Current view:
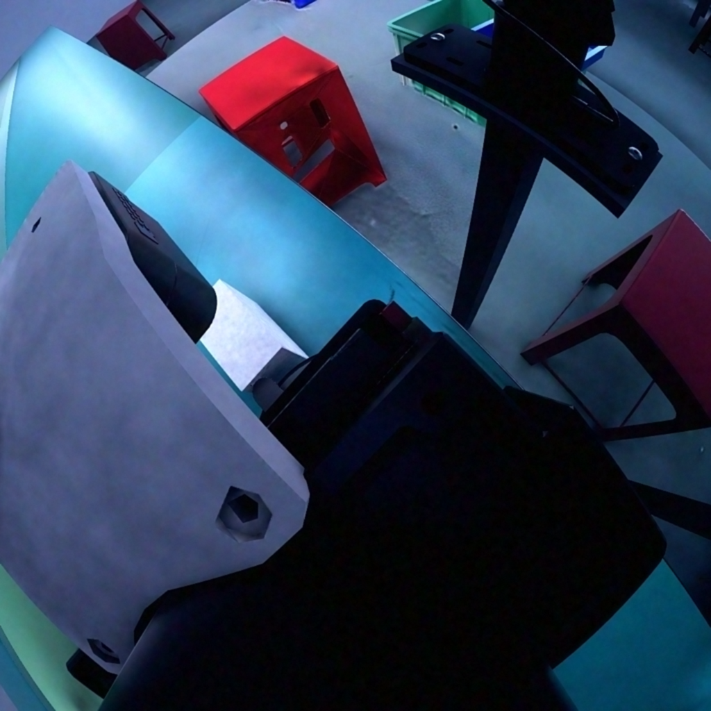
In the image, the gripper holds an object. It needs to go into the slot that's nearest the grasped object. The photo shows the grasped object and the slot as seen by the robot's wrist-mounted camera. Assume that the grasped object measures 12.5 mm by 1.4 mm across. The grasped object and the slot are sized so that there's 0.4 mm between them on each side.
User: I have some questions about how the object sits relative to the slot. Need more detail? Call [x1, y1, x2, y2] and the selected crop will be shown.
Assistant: [200, 320, 300, 420]
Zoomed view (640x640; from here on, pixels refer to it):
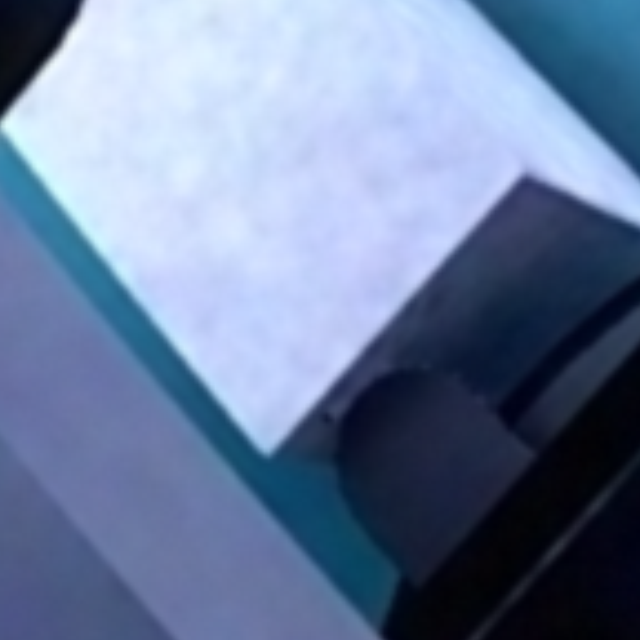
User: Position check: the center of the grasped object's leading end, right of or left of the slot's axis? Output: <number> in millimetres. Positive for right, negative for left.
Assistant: -3.2
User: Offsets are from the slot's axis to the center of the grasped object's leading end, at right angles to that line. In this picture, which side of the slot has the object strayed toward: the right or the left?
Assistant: It has strayed toward the left.
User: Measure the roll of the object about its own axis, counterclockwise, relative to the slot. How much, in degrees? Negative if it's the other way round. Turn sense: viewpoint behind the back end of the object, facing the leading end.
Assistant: -3
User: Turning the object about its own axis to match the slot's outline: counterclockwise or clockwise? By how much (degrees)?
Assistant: Counterclockwise, 3 deg
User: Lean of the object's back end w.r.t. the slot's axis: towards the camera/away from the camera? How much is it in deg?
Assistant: Towards, 5 deg
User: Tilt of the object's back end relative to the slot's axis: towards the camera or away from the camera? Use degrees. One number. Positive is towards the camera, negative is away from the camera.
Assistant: 5
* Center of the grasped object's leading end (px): (364, 394)
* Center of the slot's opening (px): (389, 353)
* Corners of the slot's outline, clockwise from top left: (444, 281), (458, 286), (335, 422), (320, 419)
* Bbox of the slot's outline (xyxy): [320, 281, 458, 422]
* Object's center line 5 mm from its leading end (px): (406, 443)
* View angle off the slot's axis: 67 deg
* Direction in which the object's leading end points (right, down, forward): [-0.69, -0.64, 0.33]
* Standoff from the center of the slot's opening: 0.6 mm
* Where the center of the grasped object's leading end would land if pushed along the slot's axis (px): (359, 388)
